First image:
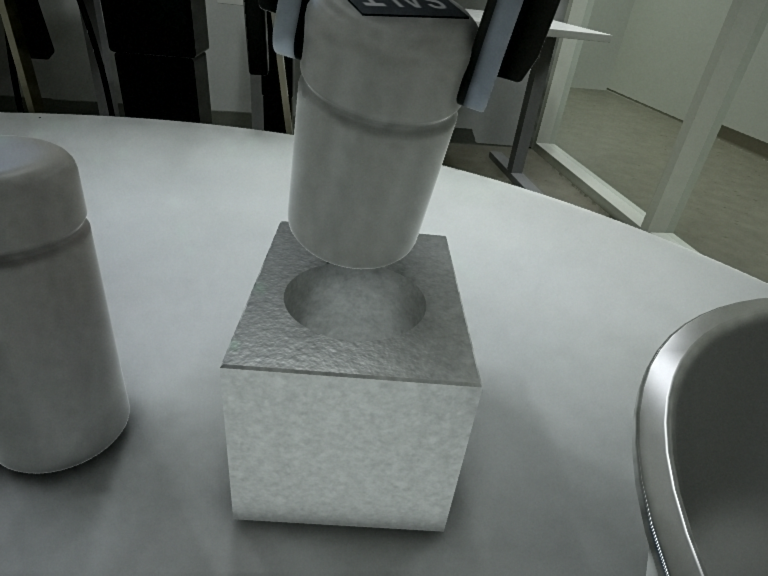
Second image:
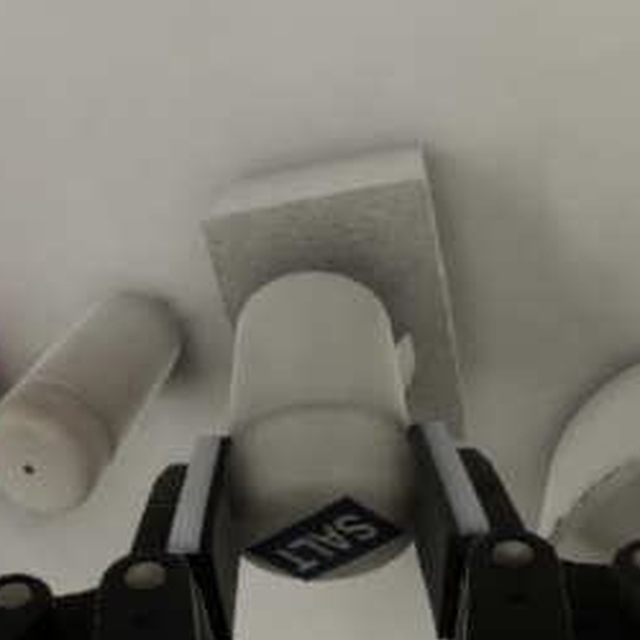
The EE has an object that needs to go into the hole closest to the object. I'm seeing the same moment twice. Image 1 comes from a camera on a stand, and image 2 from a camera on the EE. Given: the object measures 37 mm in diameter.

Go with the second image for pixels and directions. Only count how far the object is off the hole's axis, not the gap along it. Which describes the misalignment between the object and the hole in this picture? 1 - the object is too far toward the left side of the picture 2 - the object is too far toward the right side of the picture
1
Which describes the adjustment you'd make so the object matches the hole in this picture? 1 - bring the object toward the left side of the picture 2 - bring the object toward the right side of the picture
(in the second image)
2
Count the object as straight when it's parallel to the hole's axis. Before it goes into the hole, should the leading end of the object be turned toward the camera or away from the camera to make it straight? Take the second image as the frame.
away
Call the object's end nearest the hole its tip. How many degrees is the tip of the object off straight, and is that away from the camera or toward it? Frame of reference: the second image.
11°, toward the camera
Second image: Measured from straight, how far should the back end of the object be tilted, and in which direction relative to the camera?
11°, toward the camera
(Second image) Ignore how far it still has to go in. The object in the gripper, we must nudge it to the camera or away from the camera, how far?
Away from the camera, 13.6 mm.
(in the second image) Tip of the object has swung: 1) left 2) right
1
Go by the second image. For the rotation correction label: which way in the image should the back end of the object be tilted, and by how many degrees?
Left, 12°
